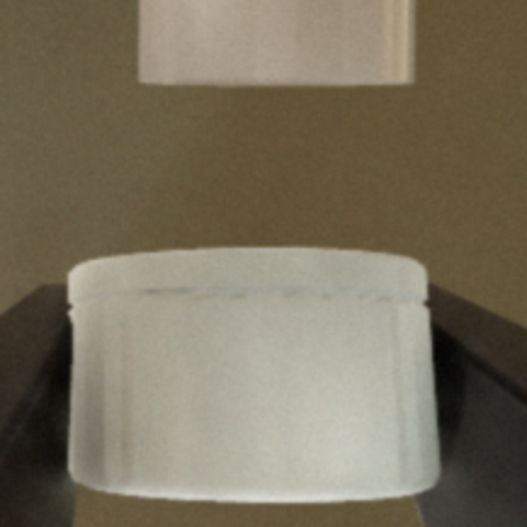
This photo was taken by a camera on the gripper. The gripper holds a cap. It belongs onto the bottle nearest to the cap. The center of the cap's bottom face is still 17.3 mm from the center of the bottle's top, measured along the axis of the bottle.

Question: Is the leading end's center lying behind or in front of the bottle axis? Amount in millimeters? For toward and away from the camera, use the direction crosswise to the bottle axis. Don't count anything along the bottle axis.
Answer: Unclear from this view: somewhere between 14.0 mm in front and 13.0 mm behind. I'd look again from closer, or from another side.
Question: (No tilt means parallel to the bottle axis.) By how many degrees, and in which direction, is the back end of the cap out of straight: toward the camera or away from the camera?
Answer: 14°, toward the camera
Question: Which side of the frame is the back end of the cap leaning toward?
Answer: Right
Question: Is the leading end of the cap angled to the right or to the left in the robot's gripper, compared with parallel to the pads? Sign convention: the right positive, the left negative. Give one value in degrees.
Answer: 0
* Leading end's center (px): (242, 269)
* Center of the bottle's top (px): (273, 83)
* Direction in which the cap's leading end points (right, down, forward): [0.00, -0.97, 0.23]
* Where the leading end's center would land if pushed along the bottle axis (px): (245, 83)
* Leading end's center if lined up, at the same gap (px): (270, 270)
